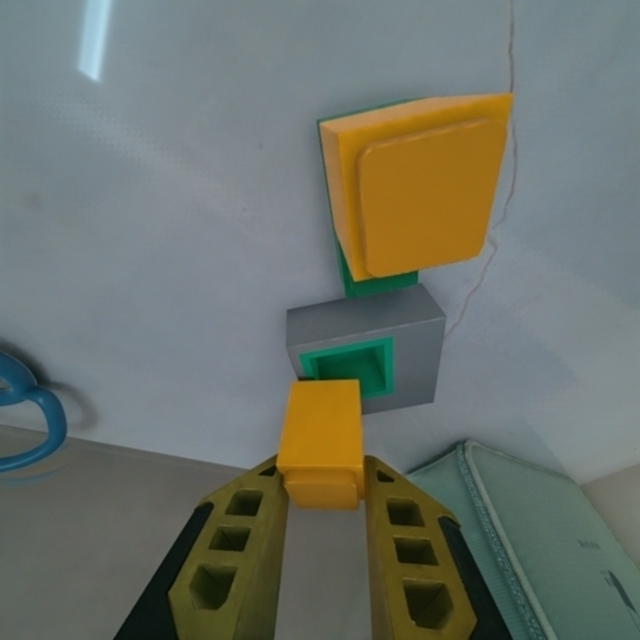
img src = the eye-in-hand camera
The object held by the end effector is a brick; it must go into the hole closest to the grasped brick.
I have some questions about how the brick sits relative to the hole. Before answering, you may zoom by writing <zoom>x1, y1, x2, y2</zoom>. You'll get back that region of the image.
<zoom>200, 260, 460, 520</zoom>
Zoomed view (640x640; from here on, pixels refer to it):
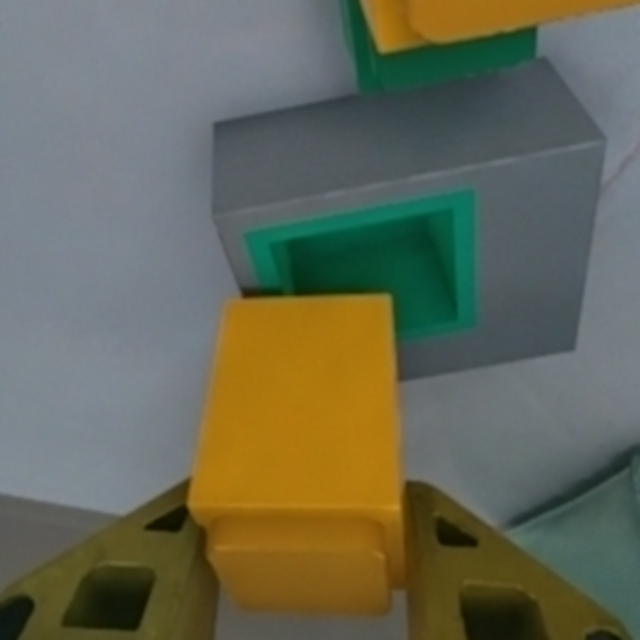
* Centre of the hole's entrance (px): (370, 284)
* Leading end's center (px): (316, 346)
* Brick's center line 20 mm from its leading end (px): (311, 439)
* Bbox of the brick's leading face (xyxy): [225, 293, 397, 390]
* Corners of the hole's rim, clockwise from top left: (267, 242), (453, 207), (458, 320), (300, 349)
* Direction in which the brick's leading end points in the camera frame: [0.07, -0.62, 0.78]
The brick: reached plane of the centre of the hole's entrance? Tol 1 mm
No
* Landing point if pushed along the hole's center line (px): (312, 318)
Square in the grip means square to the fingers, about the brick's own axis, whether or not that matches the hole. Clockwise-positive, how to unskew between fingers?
+5°
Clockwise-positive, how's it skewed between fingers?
-5°
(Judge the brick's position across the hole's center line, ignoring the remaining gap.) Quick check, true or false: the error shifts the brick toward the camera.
False
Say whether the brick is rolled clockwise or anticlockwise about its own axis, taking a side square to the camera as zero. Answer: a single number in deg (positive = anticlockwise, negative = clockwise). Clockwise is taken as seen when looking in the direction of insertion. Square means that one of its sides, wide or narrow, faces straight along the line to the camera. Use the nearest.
+9
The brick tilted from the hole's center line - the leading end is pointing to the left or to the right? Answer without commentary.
Right
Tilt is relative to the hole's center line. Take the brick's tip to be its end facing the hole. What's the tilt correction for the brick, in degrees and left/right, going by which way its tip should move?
9° left
